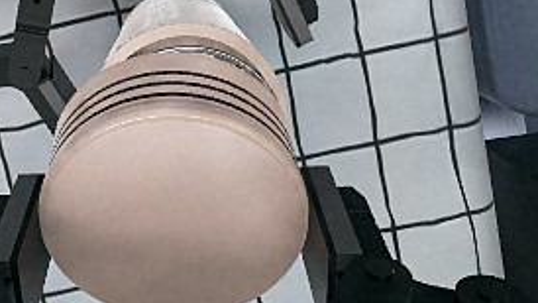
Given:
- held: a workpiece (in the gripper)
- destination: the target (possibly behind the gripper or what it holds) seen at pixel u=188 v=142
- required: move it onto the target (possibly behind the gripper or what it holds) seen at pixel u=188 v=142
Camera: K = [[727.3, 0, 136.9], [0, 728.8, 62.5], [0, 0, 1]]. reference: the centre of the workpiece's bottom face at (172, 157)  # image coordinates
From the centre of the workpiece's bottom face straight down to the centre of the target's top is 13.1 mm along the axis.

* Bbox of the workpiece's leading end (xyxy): [53, 52, 293, 246]

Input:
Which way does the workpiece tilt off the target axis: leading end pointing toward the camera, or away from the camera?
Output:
Toward
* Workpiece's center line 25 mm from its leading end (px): (172, 221)
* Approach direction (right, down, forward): [0.04, -0.17, 0.98]
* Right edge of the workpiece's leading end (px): (293, 151)
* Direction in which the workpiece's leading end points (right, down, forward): [0.04, -0.49, 0.87]
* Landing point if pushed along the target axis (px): (172, 143)

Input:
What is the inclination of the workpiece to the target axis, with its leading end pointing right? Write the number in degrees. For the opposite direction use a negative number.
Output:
2

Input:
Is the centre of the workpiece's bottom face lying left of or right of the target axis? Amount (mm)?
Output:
Left, 4.6 mm

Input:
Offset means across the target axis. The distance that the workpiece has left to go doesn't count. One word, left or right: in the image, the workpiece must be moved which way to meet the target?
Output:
right
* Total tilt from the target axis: 19°
